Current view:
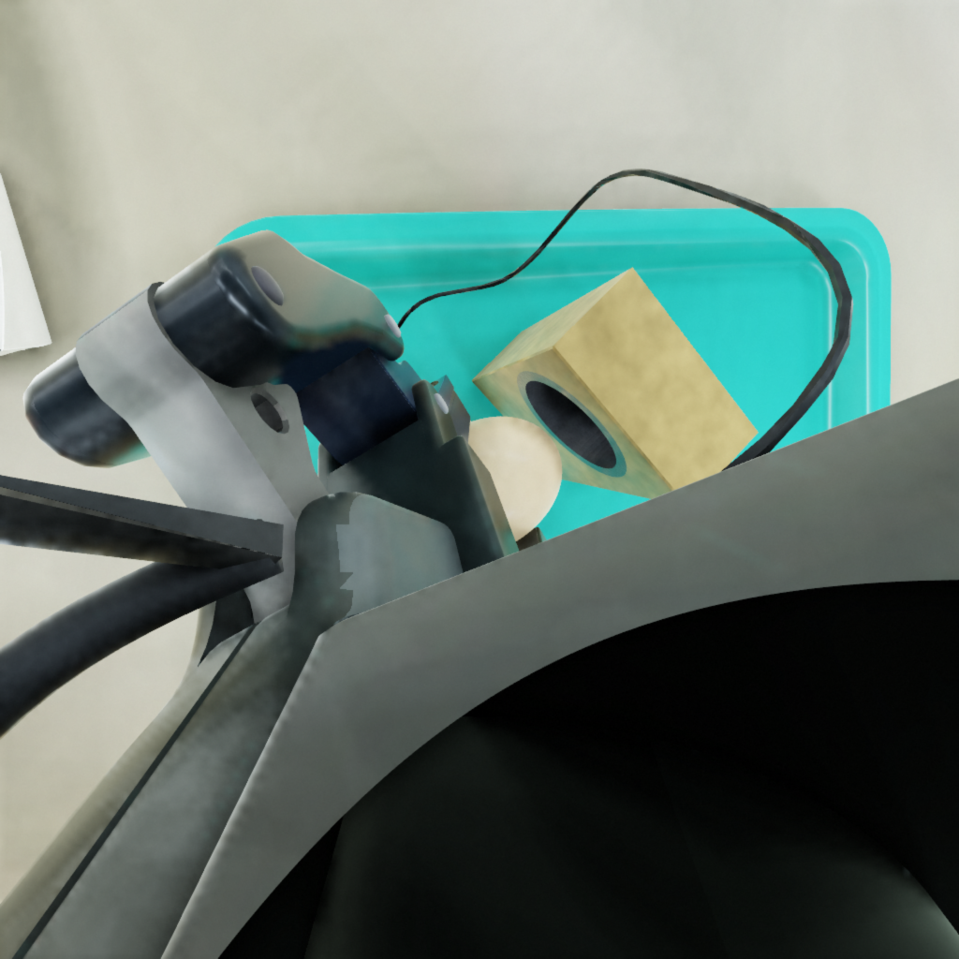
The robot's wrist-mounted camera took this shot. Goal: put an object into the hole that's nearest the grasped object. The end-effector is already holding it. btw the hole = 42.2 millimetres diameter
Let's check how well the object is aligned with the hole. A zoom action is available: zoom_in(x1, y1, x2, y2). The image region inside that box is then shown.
zoom_in(480, 330, 680, 530)
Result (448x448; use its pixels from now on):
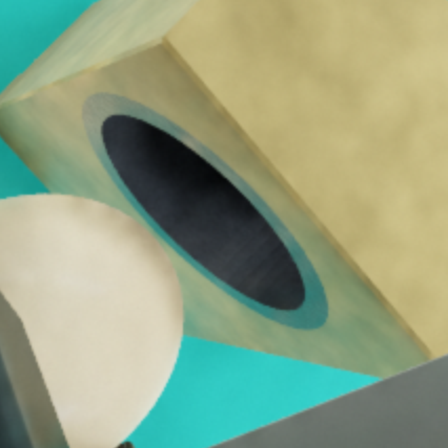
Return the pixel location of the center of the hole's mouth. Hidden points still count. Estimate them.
(199, 215)
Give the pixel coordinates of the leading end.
(164, 255)
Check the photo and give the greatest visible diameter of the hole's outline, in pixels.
270 px
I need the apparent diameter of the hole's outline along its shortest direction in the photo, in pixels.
81 px
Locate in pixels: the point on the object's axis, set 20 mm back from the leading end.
(49, 324)
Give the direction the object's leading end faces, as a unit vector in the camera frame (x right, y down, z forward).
[0.86, -0.51, 0.05]
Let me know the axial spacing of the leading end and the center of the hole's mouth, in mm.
11 mm
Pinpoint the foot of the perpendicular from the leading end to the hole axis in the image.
(152, 263)
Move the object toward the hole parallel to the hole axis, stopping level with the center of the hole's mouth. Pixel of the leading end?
(214, 205)
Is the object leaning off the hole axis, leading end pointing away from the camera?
No
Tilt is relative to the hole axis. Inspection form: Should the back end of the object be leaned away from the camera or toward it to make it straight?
The back end should be leaned 3° toward the camera.
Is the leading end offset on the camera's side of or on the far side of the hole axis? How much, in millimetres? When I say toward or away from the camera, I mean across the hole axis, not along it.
Camera's side, 9 mm
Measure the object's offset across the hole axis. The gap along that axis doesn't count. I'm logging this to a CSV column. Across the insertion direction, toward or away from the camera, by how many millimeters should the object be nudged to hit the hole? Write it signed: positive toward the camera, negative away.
-9
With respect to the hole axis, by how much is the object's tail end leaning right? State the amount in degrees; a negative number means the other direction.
-14
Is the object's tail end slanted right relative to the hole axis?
No
